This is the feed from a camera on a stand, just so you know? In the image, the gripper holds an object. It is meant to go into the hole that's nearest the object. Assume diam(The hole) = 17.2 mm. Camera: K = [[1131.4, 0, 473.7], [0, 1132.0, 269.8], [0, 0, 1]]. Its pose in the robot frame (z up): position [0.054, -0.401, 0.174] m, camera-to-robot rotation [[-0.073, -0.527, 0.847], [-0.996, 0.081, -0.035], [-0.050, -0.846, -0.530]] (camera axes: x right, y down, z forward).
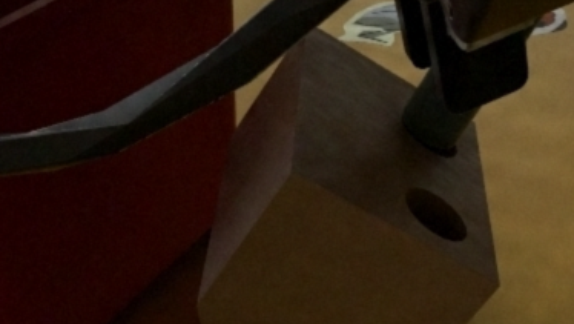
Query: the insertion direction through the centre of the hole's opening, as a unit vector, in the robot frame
[0.06, 0.62, -0.78]

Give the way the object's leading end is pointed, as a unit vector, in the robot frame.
[0.10, 0.55, -0.83]

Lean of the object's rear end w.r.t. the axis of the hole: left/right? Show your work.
Leading end at [427, 130]
10 mm back along its center line: [447, 100]
If it were straight, that would be at [449, 101]
The difference has a component of 2.6 px left
At about 4.03 px/mm, that's 2.6 / 4.03 = 0.6 mm
Its rear end leans asin(0.6 / 10) = 3° that way, so its leading end points right
=> Left

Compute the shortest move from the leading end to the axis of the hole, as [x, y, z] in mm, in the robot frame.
[1.0, -1.0, -0.7]

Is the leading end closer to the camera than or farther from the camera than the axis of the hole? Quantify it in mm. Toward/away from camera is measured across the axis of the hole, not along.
Closer, 1.3 mm

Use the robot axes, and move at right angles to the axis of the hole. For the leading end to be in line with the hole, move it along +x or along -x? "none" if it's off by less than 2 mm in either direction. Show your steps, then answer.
Move right ≈ 0.9 mm, along [-0.29, -0.74, -0.61]
Move farther from the camera ≈ 1.3 mm, along [0.96, -0.26, -0.13]
x: 0.9 × -0.29 + 1.3 × 0.96 = 1.0 mm
=> none

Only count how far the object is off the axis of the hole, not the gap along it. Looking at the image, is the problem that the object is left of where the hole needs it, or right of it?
It's left of it.

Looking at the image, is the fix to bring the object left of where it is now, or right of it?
The fix is to bring it right.

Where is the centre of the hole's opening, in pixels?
[429, 134]

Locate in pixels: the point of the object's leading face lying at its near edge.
[418, 141]

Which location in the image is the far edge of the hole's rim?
[437, 123]

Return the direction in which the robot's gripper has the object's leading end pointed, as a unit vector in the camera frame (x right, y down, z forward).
[-0.52, 0.69, 0.51]

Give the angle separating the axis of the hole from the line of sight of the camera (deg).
68°

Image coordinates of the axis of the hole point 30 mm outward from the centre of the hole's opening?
[499, 43]

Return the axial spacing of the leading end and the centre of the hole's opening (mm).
0.9 mm

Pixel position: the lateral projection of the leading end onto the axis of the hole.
[431, 131]
